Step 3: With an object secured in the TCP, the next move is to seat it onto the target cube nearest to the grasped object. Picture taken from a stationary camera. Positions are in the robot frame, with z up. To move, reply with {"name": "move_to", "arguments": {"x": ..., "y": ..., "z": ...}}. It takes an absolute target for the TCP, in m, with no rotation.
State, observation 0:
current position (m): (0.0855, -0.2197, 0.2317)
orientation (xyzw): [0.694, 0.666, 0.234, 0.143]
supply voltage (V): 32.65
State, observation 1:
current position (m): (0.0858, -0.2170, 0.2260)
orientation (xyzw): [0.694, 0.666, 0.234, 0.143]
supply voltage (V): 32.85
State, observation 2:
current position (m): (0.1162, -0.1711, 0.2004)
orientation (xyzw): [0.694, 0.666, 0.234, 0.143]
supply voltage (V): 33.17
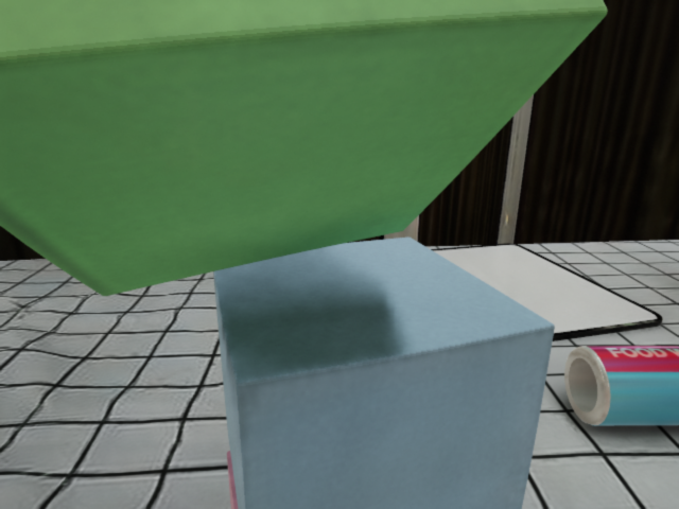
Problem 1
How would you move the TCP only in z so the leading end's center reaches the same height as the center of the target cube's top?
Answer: {"name": "move_to", "arguments": {"x": 0.1162, "y": -0.1711, "z": 0.1697}}

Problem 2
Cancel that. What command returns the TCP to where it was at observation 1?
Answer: {"name": "move_to", "arguments": {"x": 0.0858, "y": -0.2170, "z": 0.2260}}

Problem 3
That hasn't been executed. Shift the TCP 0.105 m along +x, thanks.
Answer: {"name": "move_to", "arguments": {"x": 0.2212, "y": -0.1711, "z": 0.2004}}
